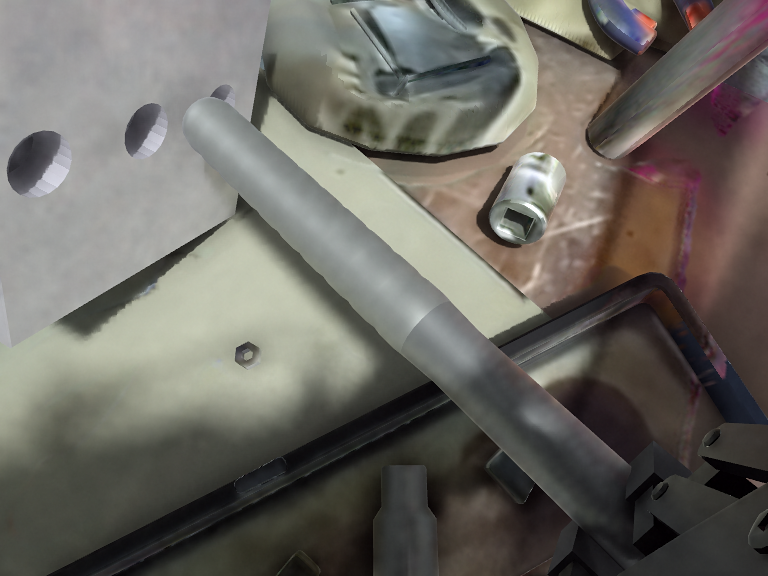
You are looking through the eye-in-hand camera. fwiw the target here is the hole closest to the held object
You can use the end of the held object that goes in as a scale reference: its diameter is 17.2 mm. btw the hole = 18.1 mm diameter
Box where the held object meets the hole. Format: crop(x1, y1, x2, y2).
crop(30, 0, 390, 360)
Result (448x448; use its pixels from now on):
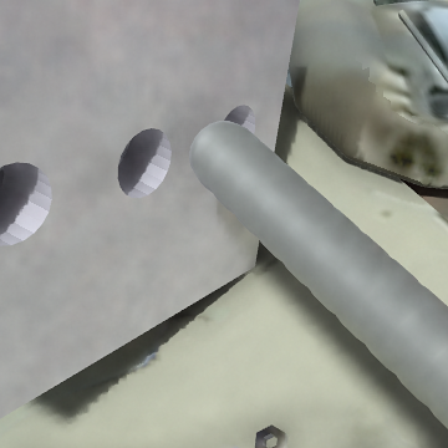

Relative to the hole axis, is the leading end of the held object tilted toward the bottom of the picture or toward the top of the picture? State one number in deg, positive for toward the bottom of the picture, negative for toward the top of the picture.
-13

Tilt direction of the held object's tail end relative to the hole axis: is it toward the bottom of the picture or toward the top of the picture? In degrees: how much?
13° down

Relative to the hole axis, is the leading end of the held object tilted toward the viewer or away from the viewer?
away

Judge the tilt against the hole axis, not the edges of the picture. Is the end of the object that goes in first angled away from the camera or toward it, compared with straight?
away
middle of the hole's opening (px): [145, 164]
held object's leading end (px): [216, 148]
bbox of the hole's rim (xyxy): [117, 128, 171, 197]
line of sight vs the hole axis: 54°
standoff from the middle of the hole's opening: 15.6 mm
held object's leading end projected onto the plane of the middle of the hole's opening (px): [164, 122]
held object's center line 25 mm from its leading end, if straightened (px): [303, 192]
